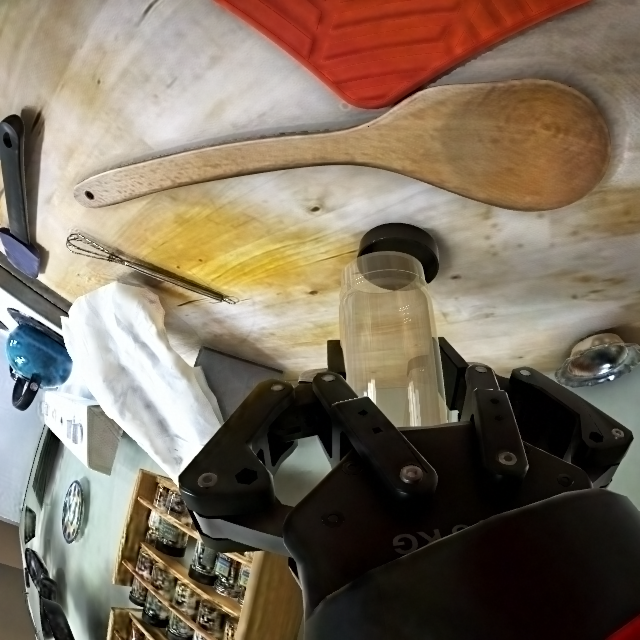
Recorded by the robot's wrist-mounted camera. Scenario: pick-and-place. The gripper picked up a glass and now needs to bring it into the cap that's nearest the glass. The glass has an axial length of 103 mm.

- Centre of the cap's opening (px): (397, 266)
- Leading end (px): (382, 275)
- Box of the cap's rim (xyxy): [358, 238, 436, 290]
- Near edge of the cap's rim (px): (400, 238)
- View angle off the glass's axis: 59°
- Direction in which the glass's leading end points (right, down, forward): [-0.01, -0.91, 0.41]
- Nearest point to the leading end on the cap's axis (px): (395, 289)
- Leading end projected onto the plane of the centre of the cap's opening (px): (384, 252)
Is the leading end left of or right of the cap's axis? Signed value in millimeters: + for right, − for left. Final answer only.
-8.3
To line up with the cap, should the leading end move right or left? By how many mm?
Right, 8.3 mm
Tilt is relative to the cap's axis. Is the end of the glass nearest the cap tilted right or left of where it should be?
left
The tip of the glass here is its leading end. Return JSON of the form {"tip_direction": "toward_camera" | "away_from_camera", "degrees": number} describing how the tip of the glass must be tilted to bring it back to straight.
{"tip_direction": "away_from_camera", "degrees": 7}
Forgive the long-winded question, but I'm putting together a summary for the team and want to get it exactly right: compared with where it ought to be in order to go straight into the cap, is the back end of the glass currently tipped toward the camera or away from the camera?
Away
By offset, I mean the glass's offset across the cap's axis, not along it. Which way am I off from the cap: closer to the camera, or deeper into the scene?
Closer to the camera.
